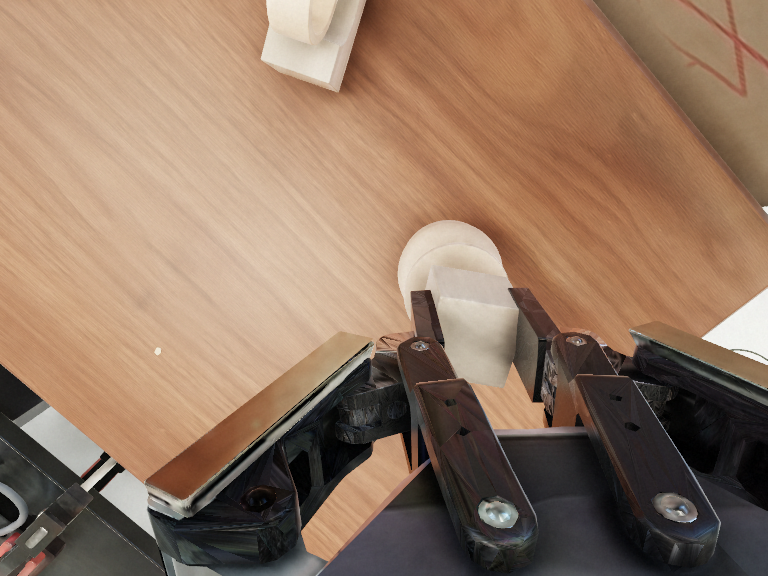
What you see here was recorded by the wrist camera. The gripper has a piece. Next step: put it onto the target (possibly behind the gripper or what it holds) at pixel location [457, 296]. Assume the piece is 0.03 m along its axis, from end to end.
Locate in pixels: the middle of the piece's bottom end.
[459, 305]

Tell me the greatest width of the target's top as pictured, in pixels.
108 px

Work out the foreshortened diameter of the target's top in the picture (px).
102 px

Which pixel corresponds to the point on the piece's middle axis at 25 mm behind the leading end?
[470, 336]

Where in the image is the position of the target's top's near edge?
[441, 246]

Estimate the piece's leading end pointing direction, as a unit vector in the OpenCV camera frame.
[0.01, -0.37, 0.93]

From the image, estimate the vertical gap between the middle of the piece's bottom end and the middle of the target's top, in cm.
0.52 cm

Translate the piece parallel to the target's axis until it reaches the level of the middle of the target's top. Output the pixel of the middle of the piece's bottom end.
[458, 301]

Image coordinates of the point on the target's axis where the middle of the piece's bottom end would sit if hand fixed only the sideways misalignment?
[458, 300]

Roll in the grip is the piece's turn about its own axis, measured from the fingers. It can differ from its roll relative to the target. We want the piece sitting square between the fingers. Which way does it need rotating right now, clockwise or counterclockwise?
It needs rotating counterclockwise, by 13°.

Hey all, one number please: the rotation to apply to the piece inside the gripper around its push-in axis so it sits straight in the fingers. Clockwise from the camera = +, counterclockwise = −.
-13°

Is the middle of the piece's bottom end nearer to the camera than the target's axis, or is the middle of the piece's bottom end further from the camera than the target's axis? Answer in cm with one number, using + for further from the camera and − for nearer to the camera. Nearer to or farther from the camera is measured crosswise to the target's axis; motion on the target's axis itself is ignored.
0.20

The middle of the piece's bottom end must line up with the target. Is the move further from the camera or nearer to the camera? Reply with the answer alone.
nearer

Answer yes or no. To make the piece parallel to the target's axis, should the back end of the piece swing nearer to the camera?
yes

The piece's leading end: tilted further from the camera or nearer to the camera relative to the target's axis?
nearer

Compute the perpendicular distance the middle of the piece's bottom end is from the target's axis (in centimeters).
0.20 cm
